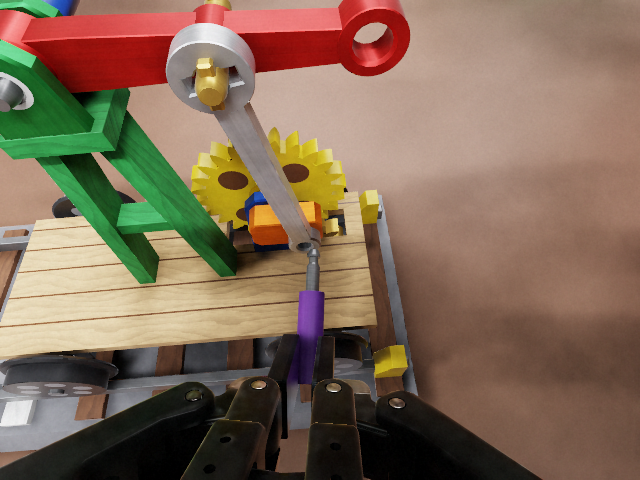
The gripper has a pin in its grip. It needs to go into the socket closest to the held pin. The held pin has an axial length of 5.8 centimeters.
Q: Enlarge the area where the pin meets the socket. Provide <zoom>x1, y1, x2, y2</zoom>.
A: <zoom>260, 220, 360, 320</zoom>
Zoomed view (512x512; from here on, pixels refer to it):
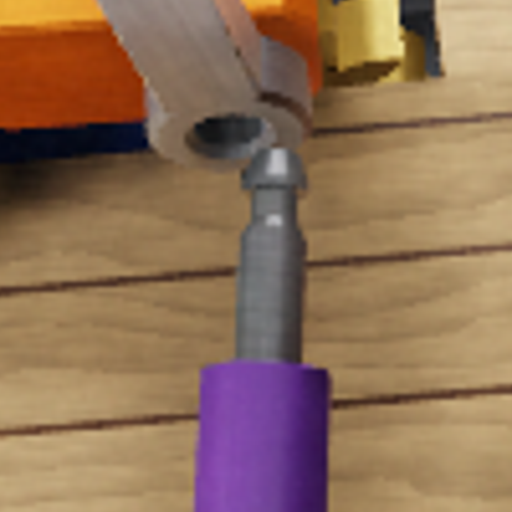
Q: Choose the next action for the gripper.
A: Tilt the pin's rear end 6.3° to the right and 10.8° nearer to the camera, pivoting on its leading end. Shift the pin 4 mm to the left. Then slide it straight in.
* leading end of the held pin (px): (277, 154)
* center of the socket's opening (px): (230, 136)
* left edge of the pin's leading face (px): (247, 153)
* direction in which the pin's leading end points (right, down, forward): [0.04, -0.95, 0.31]
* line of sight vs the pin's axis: 73.2°
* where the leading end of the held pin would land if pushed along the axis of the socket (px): (275, 133)
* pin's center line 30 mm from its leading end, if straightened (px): (300, 476)
